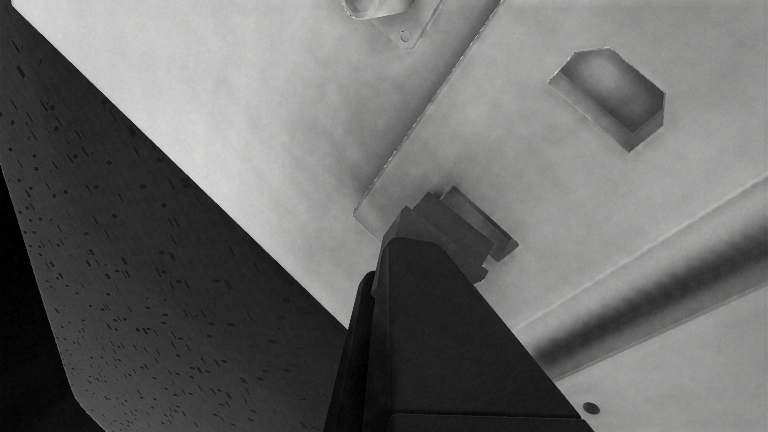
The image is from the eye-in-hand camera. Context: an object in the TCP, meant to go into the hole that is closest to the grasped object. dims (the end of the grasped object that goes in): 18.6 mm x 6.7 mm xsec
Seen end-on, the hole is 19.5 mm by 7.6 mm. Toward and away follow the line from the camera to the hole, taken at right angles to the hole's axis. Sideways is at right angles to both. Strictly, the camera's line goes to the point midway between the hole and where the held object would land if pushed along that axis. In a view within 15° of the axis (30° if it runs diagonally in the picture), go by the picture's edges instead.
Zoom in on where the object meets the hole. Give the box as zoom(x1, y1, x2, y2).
zoom(350, 180, 560, 390)
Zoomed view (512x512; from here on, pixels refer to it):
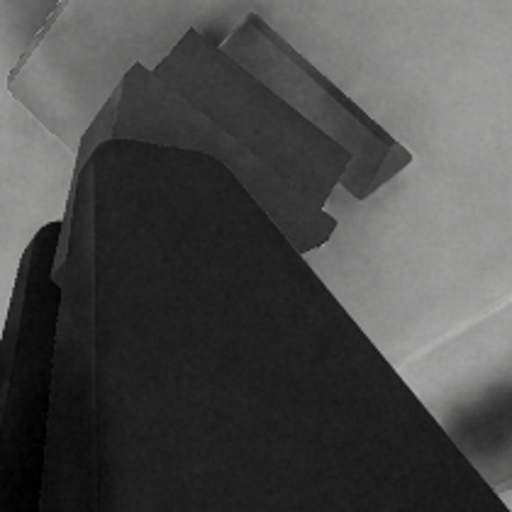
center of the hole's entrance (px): (305, 107)
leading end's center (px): (253, 111)
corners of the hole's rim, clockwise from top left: (251, 10), (413, 157), (358, 201), (205, 61)
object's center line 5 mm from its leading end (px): (231, 141)
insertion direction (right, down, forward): [0.50, -0.44, 0.75]
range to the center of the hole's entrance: 9.8 cm
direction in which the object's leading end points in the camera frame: [0.51, -0.53, 0.68]
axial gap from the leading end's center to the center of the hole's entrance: 1.8 mm
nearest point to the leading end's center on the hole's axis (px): (299, 116)
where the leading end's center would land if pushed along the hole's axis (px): (260, 102)
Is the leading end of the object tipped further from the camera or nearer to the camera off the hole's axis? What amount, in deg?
nearer, 6 degrees
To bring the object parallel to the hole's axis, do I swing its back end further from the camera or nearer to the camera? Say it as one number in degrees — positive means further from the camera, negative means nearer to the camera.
-6
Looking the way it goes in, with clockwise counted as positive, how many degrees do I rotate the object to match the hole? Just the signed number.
+3
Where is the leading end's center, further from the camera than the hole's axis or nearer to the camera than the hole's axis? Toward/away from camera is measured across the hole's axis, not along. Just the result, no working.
further
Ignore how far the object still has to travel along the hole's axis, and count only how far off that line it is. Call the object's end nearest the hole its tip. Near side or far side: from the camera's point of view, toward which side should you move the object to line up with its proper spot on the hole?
Near side
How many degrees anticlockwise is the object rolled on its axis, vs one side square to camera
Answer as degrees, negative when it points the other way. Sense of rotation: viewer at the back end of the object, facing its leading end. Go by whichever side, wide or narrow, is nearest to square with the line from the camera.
-4
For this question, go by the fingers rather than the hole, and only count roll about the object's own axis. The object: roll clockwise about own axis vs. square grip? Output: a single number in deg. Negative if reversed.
1
